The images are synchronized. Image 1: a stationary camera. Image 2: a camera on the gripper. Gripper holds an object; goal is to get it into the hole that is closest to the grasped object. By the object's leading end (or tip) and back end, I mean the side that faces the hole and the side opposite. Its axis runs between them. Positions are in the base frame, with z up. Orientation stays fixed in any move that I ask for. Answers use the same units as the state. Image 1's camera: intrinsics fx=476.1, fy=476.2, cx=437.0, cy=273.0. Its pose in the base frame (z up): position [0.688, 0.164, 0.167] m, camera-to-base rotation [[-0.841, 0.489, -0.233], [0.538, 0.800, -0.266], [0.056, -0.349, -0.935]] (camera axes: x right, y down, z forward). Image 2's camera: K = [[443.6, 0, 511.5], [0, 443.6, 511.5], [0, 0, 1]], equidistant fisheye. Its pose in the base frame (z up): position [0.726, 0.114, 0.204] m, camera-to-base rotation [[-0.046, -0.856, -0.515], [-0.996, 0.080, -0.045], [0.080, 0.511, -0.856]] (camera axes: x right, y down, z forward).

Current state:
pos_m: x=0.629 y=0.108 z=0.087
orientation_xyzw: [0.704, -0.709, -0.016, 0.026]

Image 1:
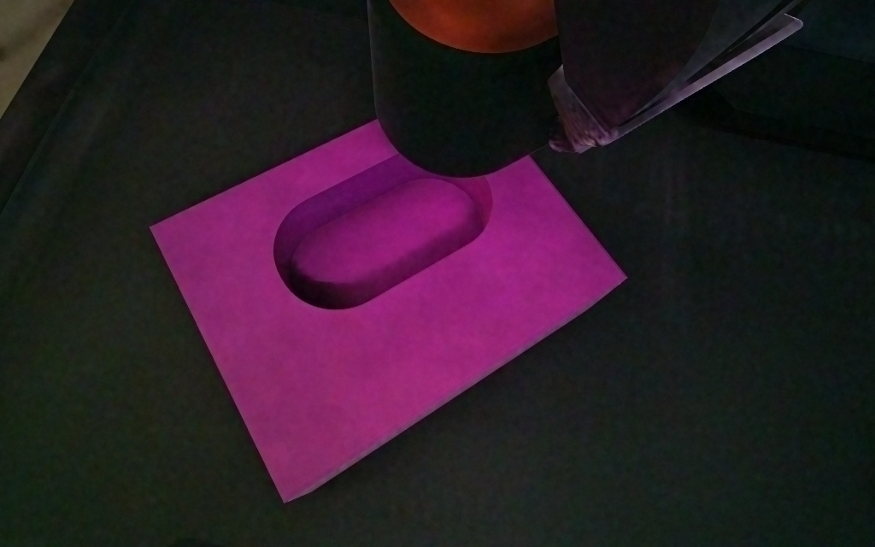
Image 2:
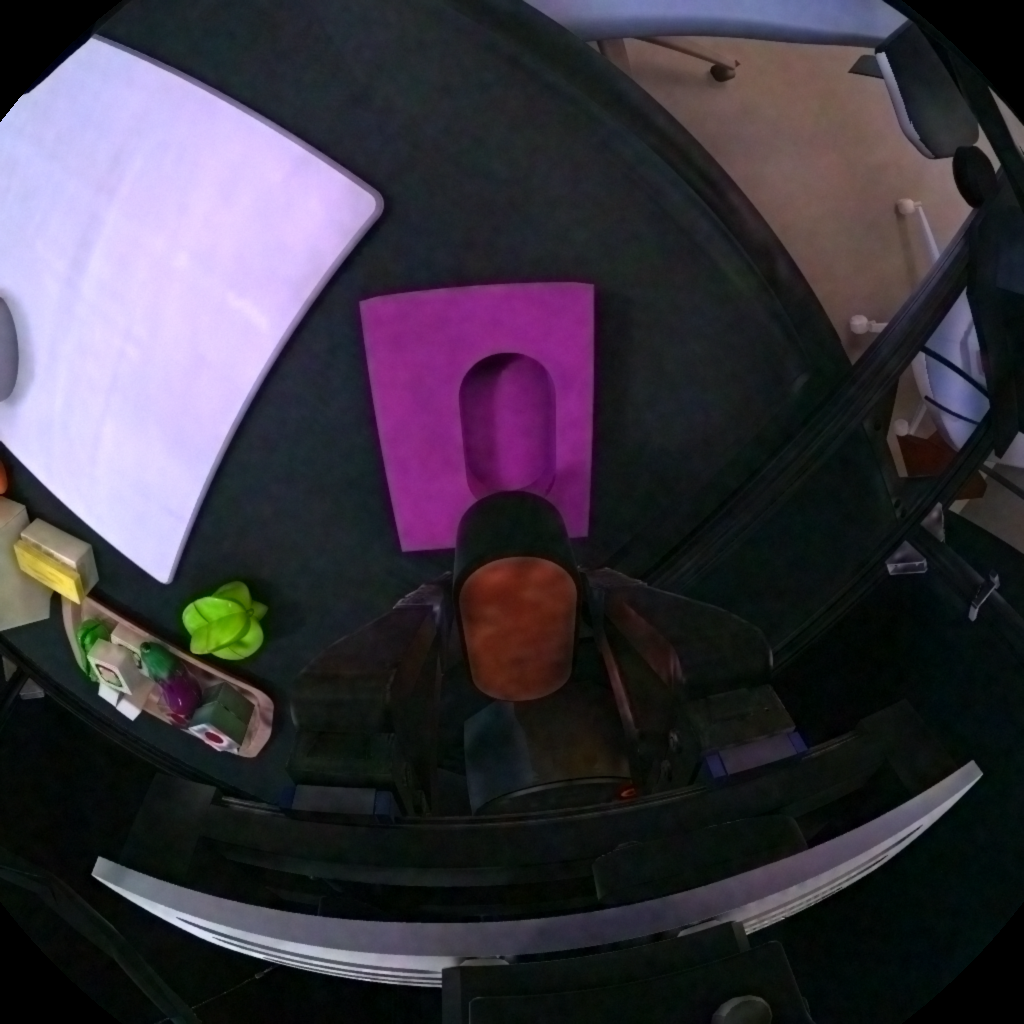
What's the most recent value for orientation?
[0.704, -0.709, -0.016, 0.026]
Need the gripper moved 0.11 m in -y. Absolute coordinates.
x=0.629 y=-0.002 z=0.087
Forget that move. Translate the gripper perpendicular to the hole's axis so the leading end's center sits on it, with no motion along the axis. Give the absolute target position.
x=0.664 y=0.104 z=0.087
